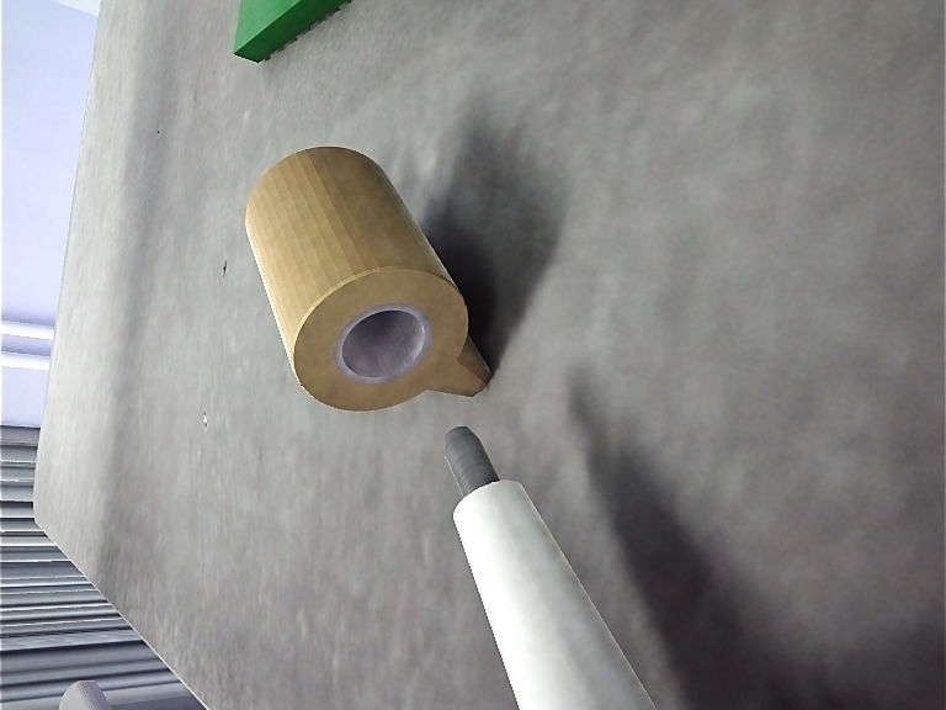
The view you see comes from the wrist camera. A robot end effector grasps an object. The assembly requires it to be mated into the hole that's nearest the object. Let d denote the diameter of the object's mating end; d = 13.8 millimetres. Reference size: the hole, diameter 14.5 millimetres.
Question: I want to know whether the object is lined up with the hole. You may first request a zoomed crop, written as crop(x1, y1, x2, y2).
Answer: crop(260, 210, 760, 710)
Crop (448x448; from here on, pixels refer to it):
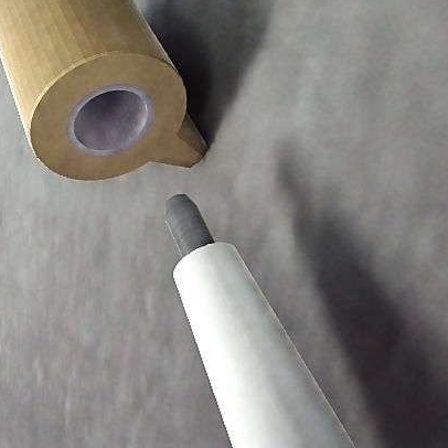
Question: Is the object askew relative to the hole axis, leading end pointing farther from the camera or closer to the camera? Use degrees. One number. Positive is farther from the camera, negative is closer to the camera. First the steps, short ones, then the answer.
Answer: If it were straight, the object would be seen about 52° from end-on
It's seen about 58° from end-on
Its tail end leans 58 - 52 = 6° farther from the camera, so its leading end points closer to the camera
So: -6
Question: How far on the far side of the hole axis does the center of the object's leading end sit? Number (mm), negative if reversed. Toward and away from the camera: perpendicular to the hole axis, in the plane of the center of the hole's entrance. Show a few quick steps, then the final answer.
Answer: Leading end at (175, 201), hole at (111, 121)
Gap along the axis ≈ 20.2 mm
Pushed straight in, it lands at (138, 127)
Its miss has a component of 17.6 px farther from the camera
Scale that way ≈ 3.74 px/mm
Offset = 17.6 / 3.74 = 4.7 mm
So: +4.7
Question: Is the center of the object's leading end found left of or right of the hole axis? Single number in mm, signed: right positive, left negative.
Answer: +4.0
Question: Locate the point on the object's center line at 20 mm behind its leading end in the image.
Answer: (221, 299)
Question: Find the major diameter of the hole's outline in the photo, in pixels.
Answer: 77
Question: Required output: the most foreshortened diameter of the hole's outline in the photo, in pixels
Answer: 55
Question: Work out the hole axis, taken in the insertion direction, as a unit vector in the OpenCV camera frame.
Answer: [-0.37, -0.63, 0.68]
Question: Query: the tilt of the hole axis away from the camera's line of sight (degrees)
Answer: 44
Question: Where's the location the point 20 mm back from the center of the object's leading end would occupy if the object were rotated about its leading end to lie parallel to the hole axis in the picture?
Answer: (222, 292)
